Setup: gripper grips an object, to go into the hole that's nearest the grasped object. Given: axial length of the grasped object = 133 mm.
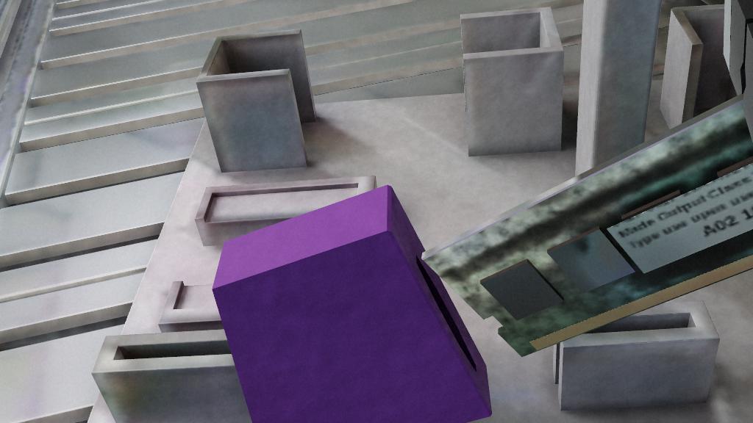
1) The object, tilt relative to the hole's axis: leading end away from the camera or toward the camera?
Away
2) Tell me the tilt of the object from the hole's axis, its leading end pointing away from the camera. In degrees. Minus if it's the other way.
18
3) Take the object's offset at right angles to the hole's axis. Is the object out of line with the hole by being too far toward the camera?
Yes
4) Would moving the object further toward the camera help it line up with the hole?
No
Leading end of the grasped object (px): [474, 307]
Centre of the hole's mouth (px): [447, 317]
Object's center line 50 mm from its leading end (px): [735, 193]
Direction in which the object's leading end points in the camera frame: [-0.75, 0.41, 0.52]
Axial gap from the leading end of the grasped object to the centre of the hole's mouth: 7.0 mm
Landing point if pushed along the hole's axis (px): [438, 317]
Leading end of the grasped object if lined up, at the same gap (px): [481, 307]
